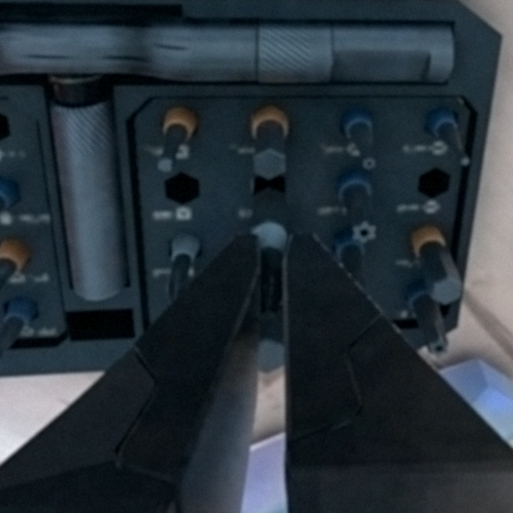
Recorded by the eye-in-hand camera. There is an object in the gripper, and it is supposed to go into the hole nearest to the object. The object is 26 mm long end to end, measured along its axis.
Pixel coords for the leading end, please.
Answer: (269, 200)
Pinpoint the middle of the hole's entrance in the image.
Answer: (269, 186)
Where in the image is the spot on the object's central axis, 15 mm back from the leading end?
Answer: (268, 260)
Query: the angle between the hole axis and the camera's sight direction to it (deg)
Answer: 35.9
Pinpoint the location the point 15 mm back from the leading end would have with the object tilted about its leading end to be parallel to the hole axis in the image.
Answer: (268, 258)
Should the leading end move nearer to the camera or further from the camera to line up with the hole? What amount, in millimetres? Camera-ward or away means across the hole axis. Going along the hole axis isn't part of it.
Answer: 3 mm further
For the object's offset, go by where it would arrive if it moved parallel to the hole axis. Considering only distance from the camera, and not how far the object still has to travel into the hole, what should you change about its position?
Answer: Move it farther from the camera
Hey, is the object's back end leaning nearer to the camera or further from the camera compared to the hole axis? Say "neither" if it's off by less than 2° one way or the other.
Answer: neither
